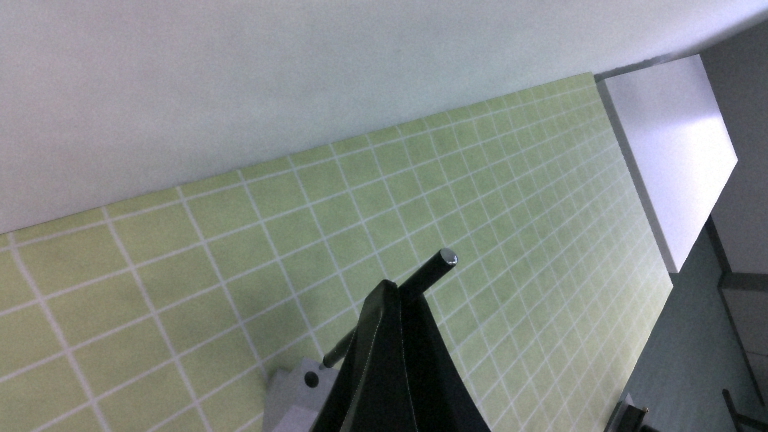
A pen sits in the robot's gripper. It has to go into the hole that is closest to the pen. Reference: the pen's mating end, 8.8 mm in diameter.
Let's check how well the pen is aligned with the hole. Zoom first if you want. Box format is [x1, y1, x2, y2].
[280, 310, 380, 410]
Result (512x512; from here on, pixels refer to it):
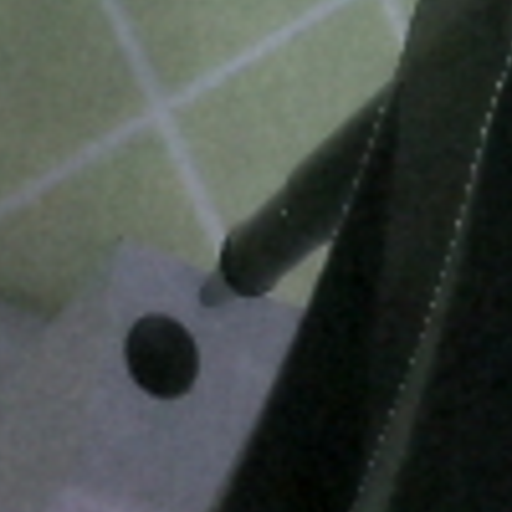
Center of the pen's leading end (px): (208, 296)
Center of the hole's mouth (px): (162, 355)
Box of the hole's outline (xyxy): [127, 317, 196, 396]
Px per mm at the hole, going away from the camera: 6.7
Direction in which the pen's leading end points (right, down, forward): [-0.51, 0.68, 0.53]
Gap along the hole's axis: 9 mm
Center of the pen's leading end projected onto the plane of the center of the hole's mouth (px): (173, 341)
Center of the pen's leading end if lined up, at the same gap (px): (198, 309)

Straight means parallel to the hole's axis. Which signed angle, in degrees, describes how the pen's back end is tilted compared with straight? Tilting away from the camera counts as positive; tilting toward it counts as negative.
-24°

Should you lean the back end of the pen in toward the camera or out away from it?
away

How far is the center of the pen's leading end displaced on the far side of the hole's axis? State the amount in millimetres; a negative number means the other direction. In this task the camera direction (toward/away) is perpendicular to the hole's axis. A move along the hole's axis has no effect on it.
3

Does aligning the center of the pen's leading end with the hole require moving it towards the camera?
Yes
